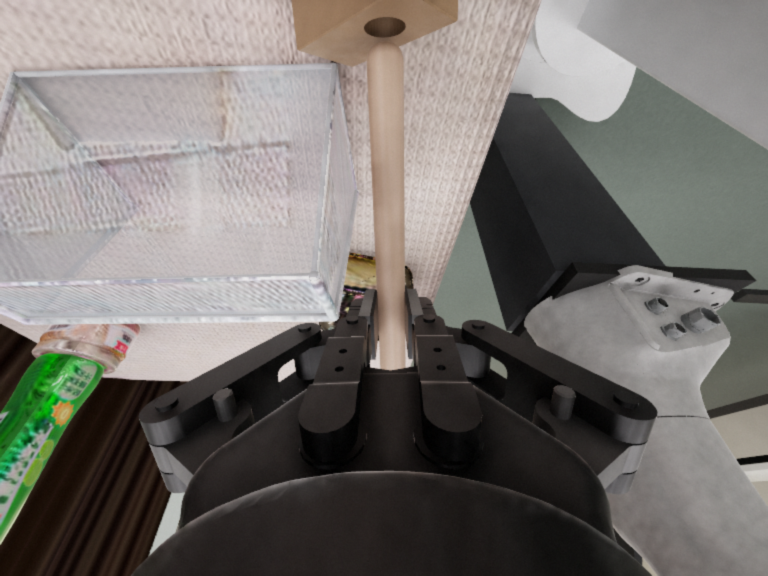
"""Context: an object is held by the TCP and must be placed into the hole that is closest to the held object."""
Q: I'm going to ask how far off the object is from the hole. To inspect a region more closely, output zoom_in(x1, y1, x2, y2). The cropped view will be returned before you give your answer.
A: zoom_in(240, 0, 450, 210)
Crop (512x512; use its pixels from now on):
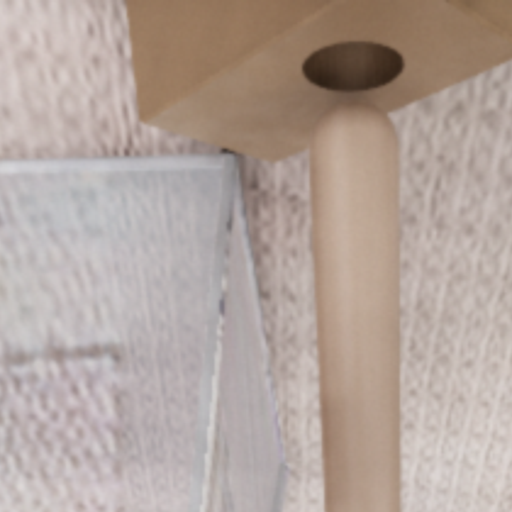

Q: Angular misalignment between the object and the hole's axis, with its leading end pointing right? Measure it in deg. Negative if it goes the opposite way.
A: 0

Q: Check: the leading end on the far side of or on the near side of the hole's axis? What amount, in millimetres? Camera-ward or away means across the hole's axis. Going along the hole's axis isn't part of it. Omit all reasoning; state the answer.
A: far side, 2.1 mm

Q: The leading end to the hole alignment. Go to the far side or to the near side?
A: near side

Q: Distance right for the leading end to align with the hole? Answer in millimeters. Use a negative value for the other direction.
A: 0.3

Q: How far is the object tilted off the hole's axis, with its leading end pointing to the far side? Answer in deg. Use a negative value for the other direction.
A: 1

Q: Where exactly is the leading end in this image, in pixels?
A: (352, 110)

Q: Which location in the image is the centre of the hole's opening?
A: (353, 68)

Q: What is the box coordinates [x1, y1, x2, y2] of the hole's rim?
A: [302, 41, 403, 91]

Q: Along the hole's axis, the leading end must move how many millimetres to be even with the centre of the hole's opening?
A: 4.8 mm

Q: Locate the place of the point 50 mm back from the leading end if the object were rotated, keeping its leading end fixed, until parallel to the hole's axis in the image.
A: (361, 430)

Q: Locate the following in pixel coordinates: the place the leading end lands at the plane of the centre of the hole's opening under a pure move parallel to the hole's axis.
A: (351, 74)
